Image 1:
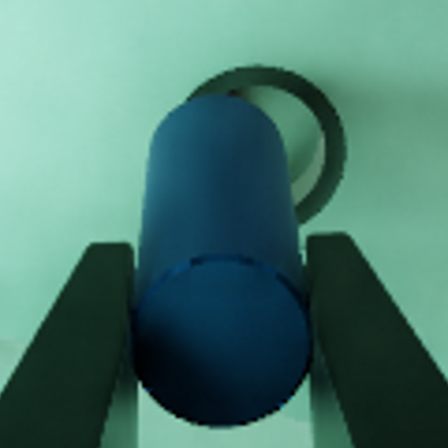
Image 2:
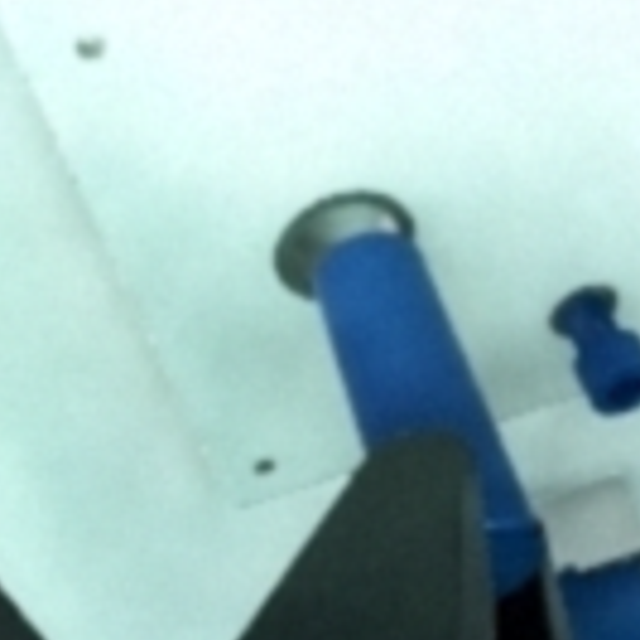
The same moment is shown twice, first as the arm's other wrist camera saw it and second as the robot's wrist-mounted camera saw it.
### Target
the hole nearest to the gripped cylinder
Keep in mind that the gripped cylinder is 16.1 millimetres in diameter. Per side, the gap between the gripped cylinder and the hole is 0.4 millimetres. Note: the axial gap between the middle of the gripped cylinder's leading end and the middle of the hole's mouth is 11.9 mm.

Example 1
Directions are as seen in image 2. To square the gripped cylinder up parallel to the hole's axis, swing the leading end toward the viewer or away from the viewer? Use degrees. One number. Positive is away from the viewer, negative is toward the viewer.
-1

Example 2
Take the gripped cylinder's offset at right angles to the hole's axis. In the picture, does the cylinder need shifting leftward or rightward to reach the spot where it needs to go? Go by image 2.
It needs shifting leftward.

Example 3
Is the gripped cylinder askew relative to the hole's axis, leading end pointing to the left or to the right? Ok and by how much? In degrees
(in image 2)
right, 1°

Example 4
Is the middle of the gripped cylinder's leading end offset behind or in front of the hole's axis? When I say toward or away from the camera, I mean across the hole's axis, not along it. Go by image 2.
in front
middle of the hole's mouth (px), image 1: (256, 152)
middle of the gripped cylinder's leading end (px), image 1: (217, 159)
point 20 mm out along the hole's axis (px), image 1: (265, 208)
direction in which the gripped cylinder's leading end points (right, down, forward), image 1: [-0.01, -0.16, 0.99]
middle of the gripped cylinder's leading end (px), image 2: (368, 272)
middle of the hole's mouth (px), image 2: (345, 249)
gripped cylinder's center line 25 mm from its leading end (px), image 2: (417, 405)
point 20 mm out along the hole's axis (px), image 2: (380, 343)
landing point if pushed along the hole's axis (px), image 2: (347, 218)
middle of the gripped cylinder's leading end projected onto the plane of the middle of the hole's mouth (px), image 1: (214, 129)

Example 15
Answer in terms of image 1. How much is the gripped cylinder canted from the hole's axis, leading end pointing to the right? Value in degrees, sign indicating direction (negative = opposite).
1
